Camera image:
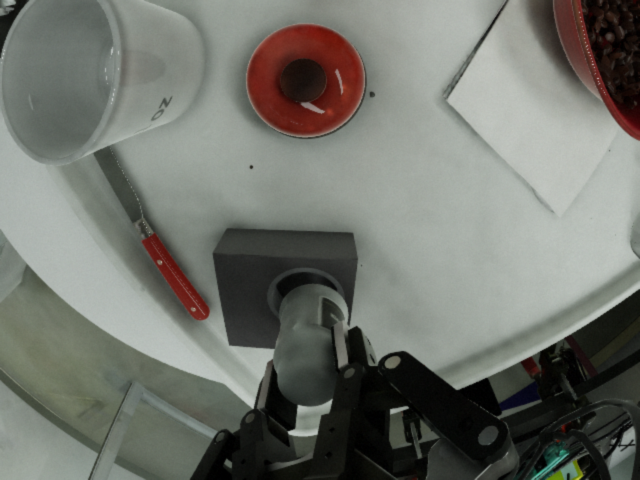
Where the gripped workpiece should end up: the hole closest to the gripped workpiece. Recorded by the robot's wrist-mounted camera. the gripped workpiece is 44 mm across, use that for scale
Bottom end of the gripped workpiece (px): (313, 314)
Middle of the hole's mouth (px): (305, 300)
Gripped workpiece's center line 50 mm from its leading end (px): (310, 361)
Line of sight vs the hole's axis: 39°
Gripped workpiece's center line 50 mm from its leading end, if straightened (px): (311, 375)
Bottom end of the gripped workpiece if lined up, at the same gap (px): (305, 311)
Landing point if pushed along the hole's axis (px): (314, 303)
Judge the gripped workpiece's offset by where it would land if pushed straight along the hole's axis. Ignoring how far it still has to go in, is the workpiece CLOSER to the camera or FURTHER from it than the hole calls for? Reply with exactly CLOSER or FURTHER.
FURTHER
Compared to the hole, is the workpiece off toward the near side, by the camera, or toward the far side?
Toward the far side, 2 mm.
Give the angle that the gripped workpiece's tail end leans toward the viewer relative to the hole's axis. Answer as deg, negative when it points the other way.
12
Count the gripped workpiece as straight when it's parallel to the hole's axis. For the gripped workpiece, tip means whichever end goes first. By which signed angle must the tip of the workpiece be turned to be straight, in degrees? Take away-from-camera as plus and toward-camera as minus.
-12°
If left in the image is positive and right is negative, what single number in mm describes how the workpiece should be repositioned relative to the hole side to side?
+6 mm
